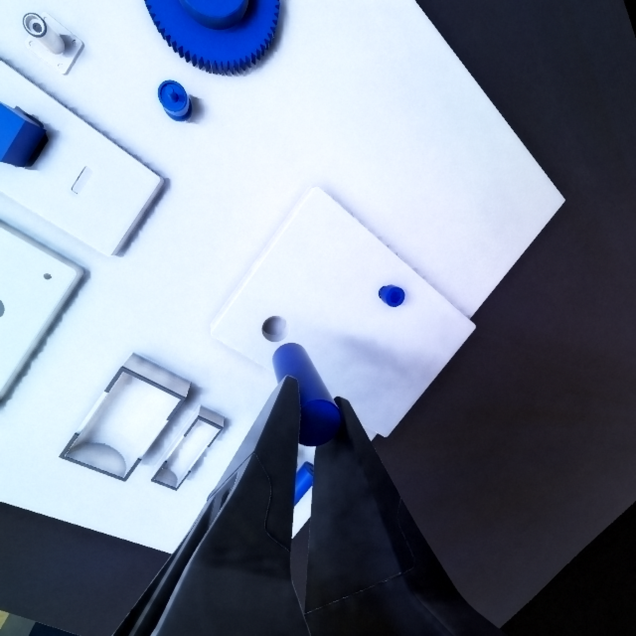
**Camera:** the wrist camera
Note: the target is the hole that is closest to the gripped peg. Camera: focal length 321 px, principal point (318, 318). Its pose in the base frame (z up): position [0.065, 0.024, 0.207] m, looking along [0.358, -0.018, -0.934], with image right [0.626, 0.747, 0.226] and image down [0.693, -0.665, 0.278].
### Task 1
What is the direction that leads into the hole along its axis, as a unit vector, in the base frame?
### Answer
[0.00, 0.00, -1.00]

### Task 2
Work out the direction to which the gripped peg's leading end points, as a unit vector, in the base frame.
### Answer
[0.00, -0.01, -1.00]

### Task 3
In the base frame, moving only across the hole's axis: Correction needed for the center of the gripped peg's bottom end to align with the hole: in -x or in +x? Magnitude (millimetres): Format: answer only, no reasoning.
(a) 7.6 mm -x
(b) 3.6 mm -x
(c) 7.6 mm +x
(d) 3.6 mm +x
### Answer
d

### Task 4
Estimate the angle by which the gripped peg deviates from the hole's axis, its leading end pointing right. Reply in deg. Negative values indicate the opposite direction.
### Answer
-1

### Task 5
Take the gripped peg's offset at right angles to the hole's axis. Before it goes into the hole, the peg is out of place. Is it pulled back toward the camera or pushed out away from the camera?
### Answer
Pulled back

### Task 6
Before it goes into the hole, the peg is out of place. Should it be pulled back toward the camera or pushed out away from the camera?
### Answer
Pushed out

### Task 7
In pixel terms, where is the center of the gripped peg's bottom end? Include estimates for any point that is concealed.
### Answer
(290, 359)

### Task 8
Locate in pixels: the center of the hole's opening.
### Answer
(275, 329)

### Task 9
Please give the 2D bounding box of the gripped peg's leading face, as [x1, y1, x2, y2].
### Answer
[271, 342, 307, 376]

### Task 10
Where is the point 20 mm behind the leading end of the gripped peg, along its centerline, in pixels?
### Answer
(298, 380)

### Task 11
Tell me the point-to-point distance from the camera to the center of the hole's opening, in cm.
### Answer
19.8 cm

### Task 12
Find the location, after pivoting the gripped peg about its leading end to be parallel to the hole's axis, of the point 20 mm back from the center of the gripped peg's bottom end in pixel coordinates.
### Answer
(297, 380)
